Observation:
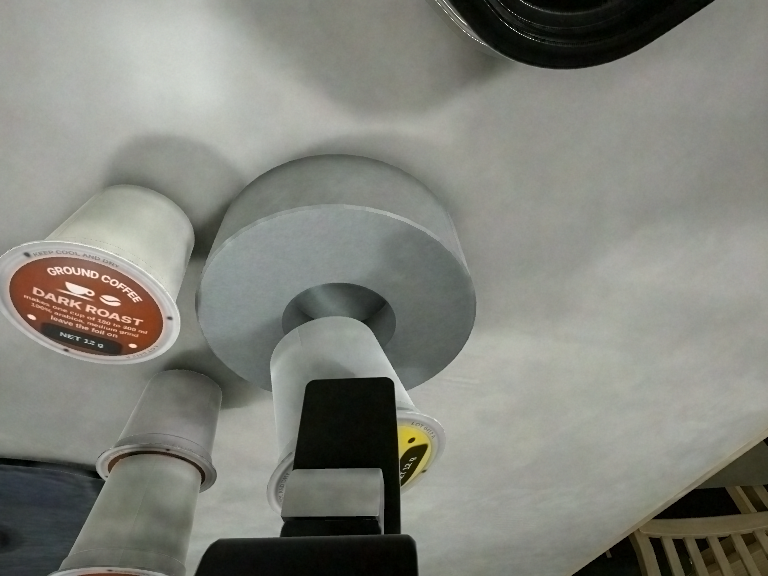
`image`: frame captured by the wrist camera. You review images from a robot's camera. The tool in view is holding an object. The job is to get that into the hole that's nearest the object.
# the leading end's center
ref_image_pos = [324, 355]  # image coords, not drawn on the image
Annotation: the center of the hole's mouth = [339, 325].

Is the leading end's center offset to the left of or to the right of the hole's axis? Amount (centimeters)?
Left, 0.49 cm
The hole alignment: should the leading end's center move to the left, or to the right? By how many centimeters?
Right, 0.49 cm
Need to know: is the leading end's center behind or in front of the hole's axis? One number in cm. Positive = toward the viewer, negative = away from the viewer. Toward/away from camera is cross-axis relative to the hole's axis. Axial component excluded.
-0.44
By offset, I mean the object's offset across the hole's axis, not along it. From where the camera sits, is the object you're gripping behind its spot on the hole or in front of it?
Behind
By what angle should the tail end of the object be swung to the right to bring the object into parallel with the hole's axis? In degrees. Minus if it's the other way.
-15.7
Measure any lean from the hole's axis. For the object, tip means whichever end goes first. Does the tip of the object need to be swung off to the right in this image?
Yes.
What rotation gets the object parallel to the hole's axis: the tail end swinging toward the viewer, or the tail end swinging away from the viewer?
Away
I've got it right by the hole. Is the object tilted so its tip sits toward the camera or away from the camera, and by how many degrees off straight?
Tip away from the camera, 2.9°
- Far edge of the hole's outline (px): [337, 362]
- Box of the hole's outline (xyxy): [281, 282, 395, 362]
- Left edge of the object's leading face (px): [269, 364]
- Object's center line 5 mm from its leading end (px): [327, 365]
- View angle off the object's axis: 48.6°
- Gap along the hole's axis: 1.00 cm
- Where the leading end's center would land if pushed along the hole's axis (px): [325, 333]
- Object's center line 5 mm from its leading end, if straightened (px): [323, 366]
